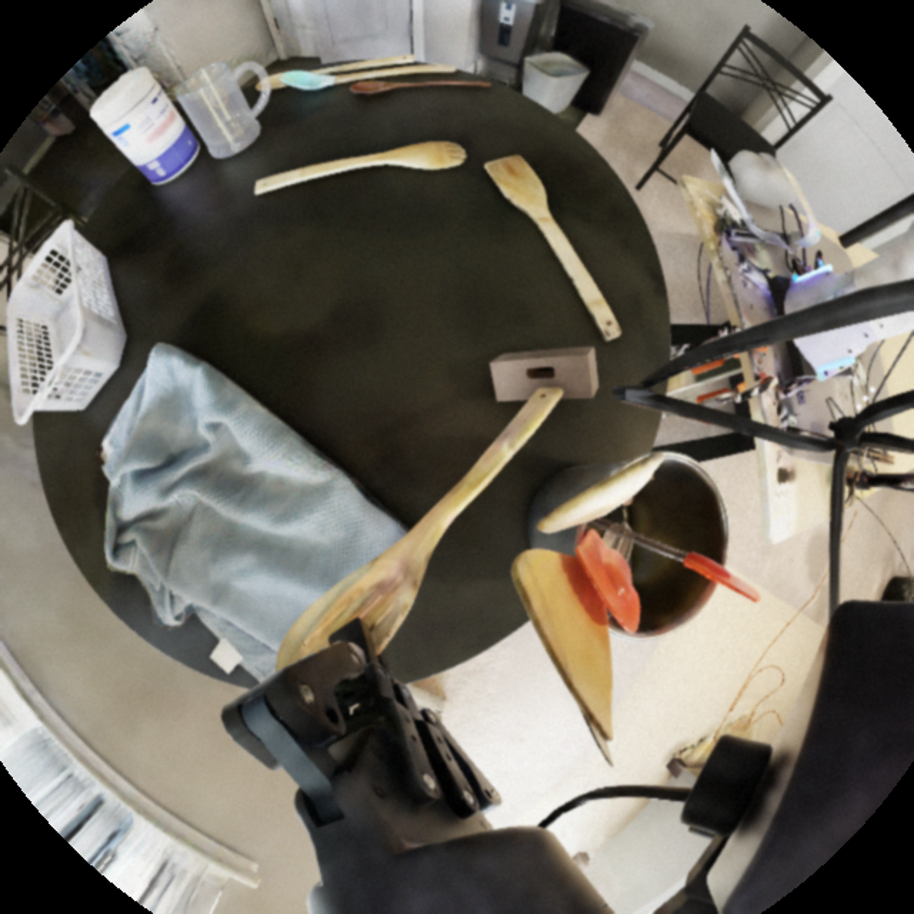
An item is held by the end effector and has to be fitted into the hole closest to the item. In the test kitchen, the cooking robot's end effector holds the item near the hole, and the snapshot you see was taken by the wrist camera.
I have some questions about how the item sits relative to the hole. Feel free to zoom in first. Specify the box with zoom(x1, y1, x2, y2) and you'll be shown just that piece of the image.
zoom(460, 340, 610, 490)
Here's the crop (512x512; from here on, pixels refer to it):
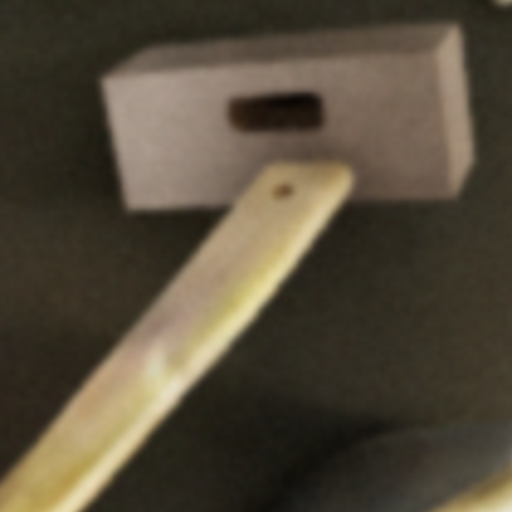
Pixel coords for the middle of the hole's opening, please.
[275, 113]
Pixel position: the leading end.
[313, 172]
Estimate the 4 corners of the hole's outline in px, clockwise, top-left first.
[224, 98], [321, 91], [326, 128], [230, 134]
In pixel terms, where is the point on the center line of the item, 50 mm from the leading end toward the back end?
[228, 271]
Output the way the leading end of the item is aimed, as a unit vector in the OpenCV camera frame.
[0.57, -0.58, 0.58]
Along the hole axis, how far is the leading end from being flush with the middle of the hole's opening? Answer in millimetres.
Can't tell exactly at this size: probably 0 to 23 mm. A closer look would help.
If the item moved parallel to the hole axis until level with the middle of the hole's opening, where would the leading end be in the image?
[317, 167]
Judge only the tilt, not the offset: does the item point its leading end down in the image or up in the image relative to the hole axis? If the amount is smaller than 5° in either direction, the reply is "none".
Up
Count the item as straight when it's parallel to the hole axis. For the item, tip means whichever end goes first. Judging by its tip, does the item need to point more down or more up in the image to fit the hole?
down
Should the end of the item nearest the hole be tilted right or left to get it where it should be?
left
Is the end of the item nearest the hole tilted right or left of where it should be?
right
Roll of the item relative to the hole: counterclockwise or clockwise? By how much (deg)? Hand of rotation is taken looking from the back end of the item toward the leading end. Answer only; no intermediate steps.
Counterclockwise, 1.4°
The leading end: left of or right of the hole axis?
Right
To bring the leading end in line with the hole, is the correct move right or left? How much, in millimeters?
Left, 13.0 mm
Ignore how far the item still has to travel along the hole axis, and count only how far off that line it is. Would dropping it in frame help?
No
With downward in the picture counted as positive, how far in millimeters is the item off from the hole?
+12.9 mm
